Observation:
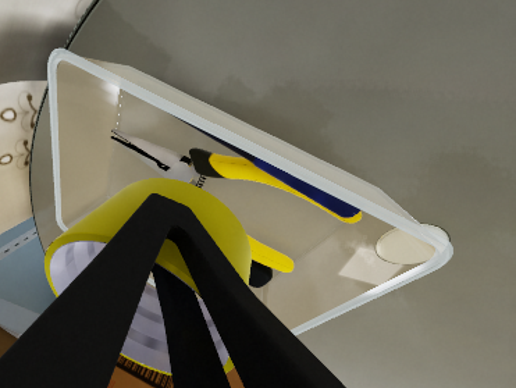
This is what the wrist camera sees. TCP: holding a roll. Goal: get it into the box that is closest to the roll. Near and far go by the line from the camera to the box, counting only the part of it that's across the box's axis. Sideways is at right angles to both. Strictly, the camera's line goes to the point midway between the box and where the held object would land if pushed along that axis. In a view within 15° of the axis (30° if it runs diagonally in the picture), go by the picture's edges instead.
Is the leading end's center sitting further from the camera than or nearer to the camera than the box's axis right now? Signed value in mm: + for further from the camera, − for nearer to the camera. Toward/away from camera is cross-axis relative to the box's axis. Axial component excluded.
11.4
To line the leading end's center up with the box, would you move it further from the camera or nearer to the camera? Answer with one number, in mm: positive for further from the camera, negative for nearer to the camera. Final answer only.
-11.4
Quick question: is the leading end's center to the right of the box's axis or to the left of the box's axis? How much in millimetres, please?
0.2 mm left
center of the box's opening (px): (180, 236)
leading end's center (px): (170, 251)
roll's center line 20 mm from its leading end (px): (155, 275)
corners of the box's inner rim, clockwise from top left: (48, 51), (456, 256), (261, 349), (58, 227)
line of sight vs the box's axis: 40°
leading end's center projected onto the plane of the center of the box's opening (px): (171, 248)
